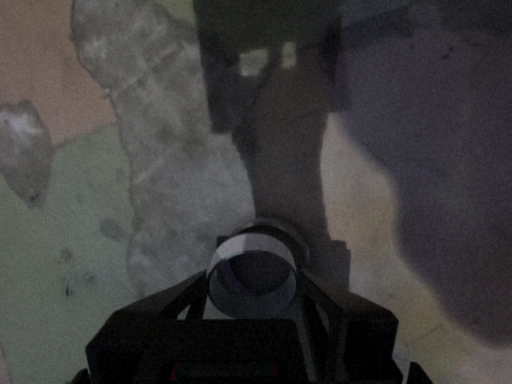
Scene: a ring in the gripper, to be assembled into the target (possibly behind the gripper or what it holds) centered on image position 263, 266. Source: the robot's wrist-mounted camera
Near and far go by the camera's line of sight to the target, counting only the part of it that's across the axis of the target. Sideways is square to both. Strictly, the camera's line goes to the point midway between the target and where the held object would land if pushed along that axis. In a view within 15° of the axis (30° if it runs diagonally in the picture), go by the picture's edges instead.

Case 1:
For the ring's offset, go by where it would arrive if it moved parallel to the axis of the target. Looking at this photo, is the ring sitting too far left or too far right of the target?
It's sitting too far left.

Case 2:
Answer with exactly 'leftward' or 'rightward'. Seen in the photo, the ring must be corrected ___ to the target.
rightward

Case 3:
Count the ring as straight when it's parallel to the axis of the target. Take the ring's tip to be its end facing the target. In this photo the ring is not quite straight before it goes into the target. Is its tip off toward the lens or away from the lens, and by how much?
Toward the lens, 11°

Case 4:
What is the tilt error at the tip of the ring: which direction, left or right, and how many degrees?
Left, 16°

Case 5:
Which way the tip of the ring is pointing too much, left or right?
It points too much to the left.

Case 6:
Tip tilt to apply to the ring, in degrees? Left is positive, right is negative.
-16°

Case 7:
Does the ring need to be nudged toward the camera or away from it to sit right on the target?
Away from it
